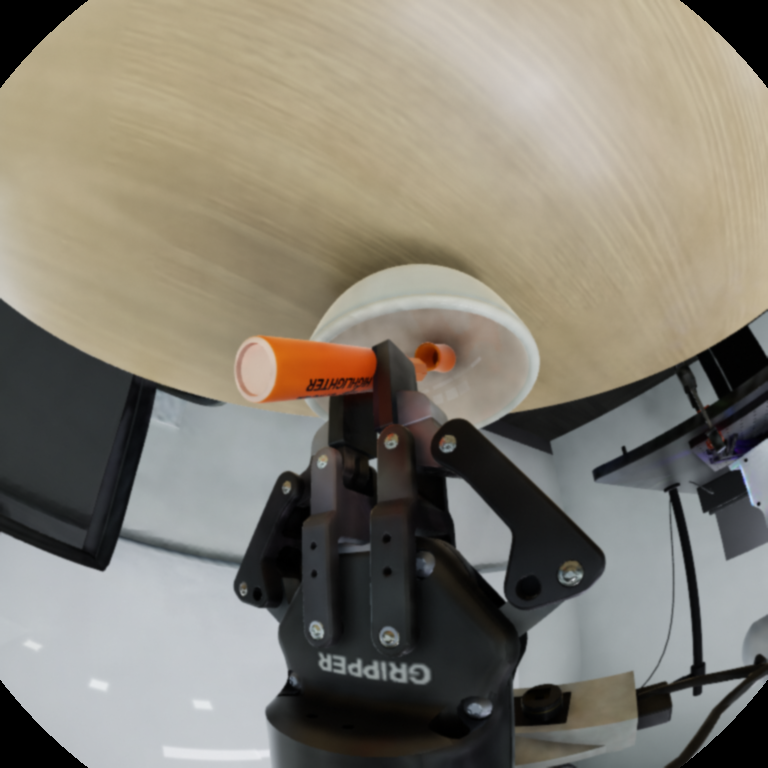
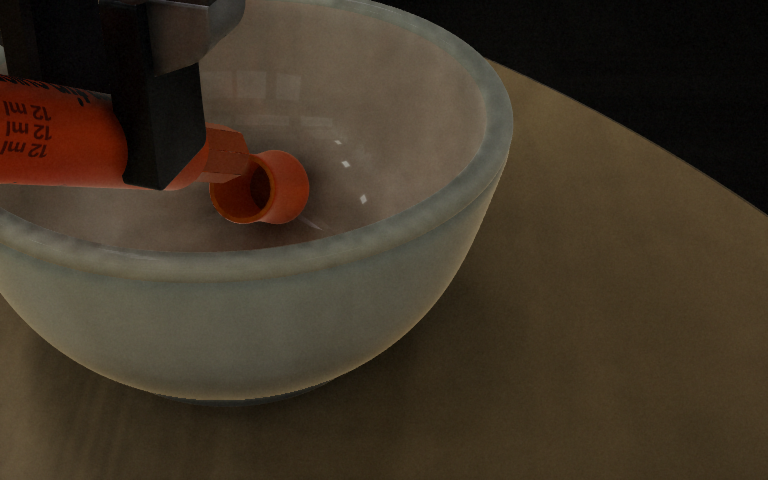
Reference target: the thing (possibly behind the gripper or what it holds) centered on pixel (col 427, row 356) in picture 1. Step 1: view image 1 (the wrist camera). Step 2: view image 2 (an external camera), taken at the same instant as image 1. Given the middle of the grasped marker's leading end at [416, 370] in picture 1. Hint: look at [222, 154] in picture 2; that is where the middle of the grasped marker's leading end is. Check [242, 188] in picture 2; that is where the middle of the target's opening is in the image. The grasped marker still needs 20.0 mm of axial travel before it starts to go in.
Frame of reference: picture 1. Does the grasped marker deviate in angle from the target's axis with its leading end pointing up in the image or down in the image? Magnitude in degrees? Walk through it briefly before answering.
Leading end at [416, 370]
50 mm back along its center line: [373, 369]
If it were straight, that would be at [365, 370]
The difference has a component of 0.8 px up in the image
At about 2.37 px/mm, that's 0.8 / 2.37 = 0.3 mm
Its rear end leans asin(0.3 / 50) = 0° that way
=> 0 degrees
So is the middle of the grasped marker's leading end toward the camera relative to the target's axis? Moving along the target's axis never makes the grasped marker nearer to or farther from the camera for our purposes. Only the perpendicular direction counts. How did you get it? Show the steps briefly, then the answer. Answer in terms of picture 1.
Picture 1: leading end at [416, 370], target at [427, 356]
Picture 2: leading end at [222, 154], target at [242, 188]
Let g be the gap along the axis, d the offset away from picture 1's camera, and s the offset downward in picture 1
s ≈ 8.2 mm
In picture 1 it looks 5.3 mm out along the axis: 0.4 g + 0.92 d - 0.05 s = 5.3
In picture 2 it looks 4.1 mm out along the axis: 0.34 g - 0.76 d - 0.55 s = 4.1
Solving: g = 19.9 mm, d = -2.4 mm
=> Yes
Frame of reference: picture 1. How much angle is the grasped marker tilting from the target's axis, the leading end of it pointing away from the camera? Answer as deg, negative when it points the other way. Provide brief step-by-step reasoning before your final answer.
If it were straight, the grasped marker would be seen about 25° from end-on
It's seen about 21° from end-on
Its rear end leans 25 - 21 = 4° toward the camera, so its leading end points away from the camera
=> 4
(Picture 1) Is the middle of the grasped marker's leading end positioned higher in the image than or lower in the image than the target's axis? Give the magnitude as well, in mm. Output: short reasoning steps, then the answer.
Leading end at [416, 370], target at [427, 356]
Gap along the axis ≈ 20.0 mm
Pushed straight in, it lands at [430, 370]
Its miss has a component of 13.5 px down in the image
Scale that way ≈ 1.64 px/mm
Offset = 13.5 / 1.64 = 8.2 mm
=> Lower, 8.2 mm
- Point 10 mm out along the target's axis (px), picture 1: [420, 356]
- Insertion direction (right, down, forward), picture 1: [0.51, -0.03, 0.86]
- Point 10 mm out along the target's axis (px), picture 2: [227, 189]
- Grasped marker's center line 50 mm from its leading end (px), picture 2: [116, 142]
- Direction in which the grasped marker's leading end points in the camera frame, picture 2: [0.29, -0.02, 0.96]
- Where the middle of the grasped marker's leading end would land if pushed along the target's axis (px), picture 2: [251, 155]
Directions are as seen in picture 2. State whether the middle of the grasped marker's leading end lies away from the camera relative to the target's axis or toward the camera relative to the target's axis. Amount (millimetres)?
Toward, 2.5 mm
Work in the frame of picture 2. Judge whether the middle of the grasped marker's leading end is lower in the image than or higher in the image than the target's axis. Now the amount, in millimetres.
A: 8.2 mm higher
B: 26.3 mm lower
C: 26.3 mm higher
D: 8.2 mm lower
A
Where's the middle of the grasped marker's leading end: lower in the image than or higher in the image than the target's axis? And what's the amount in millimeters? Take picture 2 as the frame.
Higher, 8.2 mm
